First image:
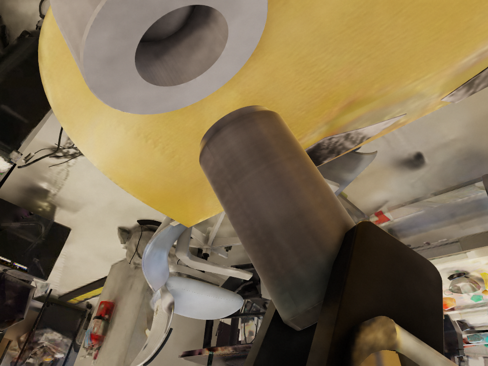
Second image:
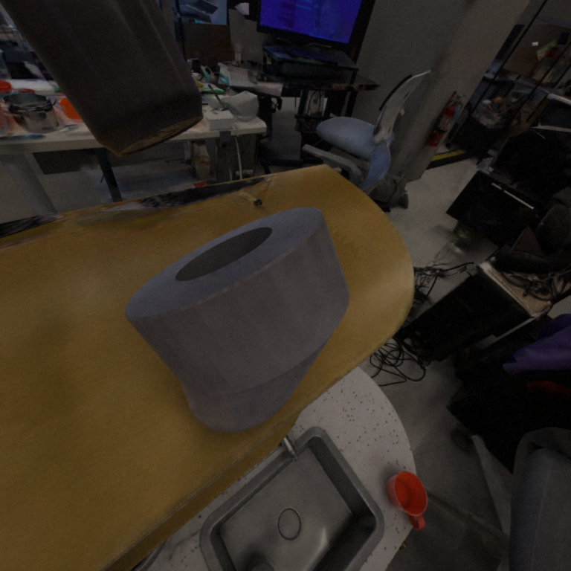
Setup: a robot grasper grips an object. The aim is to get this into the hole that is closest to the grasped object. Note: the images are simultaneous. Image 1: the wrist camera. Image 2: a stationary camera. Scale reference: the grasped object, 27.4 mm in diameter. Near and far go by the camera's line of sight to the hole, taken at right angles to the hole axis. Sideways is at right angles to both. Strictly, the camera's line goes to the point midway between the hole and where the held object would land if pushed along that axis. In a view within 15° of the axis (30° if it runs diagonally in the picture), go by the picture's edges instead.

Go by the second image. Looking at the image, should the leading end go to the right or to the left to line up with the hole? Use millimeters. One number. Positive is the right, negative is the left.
-0.5

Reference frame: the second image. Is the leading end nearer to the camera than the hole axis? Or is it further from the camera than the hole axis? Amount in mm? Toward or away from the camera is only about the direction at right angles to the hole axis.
2.1 mm further

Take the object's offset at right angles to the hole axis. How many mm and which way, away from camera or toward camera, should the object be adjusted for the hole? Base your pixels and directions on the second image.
2.1 mm toward the camera.

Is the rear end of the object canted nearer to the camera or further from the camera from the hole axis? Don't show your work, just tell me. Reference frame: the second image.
nearer

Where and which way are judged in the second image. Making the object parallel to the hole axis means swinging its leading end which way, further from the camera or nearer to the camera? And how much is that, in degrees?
5.4° nearer
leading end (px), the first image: (236, 134)
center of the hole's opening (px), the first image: (183, 50)
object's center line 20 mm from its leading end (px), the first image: (269, 189)
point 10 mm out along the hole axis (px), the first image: (198, 73)
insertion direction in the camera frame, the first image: [-0.49, -0.83, 0.28]
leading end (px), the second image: (162, 137)
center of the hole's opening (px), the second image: (224, 251)
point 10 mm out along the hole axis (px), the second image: (207, 220)
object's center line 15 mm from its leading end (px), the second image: (121, 66)
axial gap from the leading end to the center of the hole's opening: 32.8 mm
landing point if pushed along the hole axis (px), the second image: (224, 249)
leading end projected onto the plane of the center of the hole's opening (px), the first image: (186, 53)
